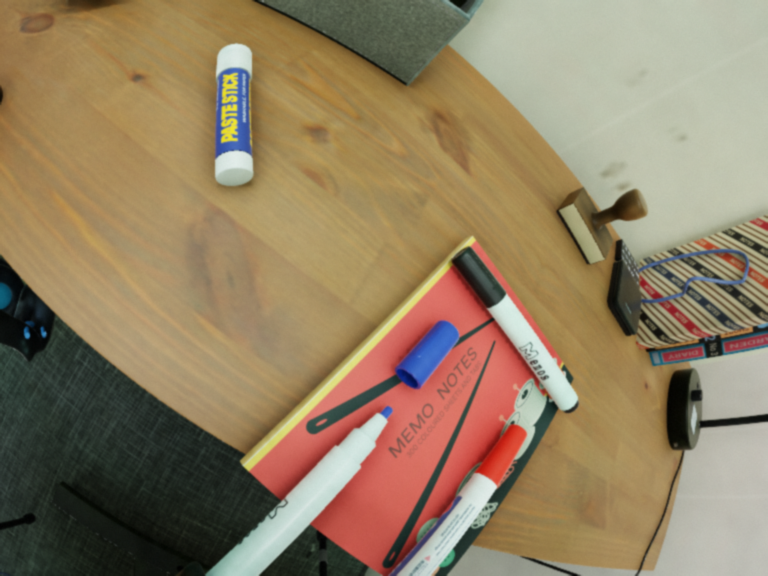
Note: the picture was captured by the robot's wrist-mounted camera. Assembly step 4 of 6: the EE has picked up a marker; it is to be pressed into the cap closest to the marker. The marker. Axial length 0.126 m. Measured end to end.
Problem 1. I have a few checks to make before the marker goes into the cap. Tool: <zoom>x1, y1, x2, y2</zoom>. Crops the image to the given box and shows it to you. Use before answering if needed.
<zoom>340, 360, 460, 480</zoom>
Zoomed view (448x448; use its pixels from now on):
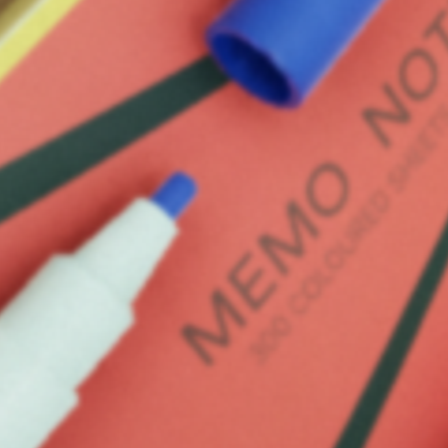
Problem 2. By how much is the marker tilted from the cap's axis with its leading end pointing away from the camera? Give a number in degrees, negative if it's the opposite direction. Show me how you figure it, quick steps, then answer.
If it were straight, the marker would be seen about 73° from end-on
It's seen about 73° from end-on
Its back end leans 73 - 73 = 0°
Final answer: 0
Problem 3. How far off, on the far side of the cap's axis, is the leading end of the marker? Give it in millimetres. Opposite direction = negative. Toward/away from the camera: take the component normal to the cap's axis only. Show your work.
Leading end at (188, 178), cap at (251, 68)
Gap along the axis ≈ 15.5 mm
Pushed straight in, it lands at (267, 88)
Its miss has a component of 5.3 px further from the camera
Scale that way ≈ 3.06 px/mm
Offset = 5.3 / 3.06 = 1.7 mm
Final answer: +1.7
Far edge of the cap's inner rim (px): (239, 82)
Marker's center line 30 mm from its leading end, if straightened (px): (20, 363)
